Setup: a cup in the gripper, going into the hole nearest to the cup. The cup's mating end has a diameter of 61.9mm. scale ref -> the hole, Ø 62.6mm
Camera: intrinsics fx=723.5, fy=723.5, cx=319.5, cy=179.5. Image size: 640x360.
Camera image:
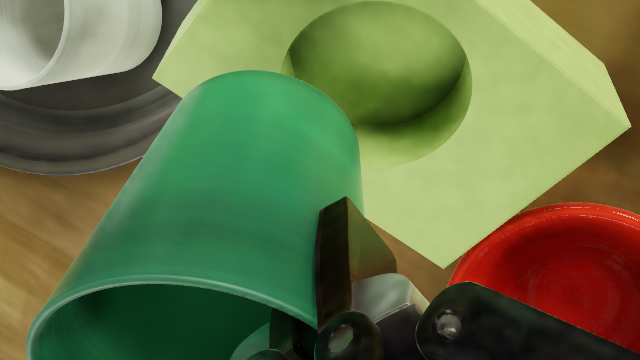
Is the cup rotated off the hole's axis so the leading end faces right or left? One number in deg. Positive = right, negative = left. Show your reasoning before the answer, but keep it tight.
Leading end at (265, 146)
50 mm back along its center line: (232, 275)
If it were straight, that would be at (234, 265)
The difference has a component of 1.2 px left
At about 4.1 px/mm, that's 1.2 / 4.1 = 0.3 mm
Its tail end leans asin(0.3 / 50) = 0° that way
=> 0

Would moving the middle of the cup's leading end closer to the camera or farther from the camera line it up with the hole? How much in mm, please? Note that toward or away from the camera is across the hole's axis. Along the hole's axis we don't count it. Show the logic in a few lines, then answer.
Leading end at (265, 146), hole at (374, 90)
Gap along the axis ≈ 32.2 mm
Pushed straight in, it lands at (280, 90)
Its miss has a component of 14.8 px farther from the camera
Scale that way ≈ 2.62 px/mm
Offset = 14.8 / 2.62 = 5.6 mm
=> Closer, 5.6 mm

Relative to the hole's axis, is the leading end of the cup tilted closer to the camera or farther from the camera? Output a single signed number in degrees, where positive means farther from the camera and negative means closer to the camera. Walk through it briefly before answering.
If it were straight, the cup would be seen about 37° from end-on
It's seen about 41° from end-on
Its tail end leans 41 - 37 = 4° farther from the camera, so its leading end points closer to the camera
=> -4
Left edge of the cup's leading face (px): (172, 130)
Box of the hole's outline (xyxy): [280, 0, 472, 167]
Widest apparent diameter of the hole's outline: 193 px
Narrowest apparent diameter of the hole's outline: 166 px
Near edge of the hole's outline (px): (393, 2)
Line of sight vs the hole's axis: 31 degrees
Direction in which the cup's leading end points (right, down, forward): [0.11, -0.67, 0.73]
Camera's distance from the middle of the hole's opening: 23.9 cm
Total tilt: 4 degrees
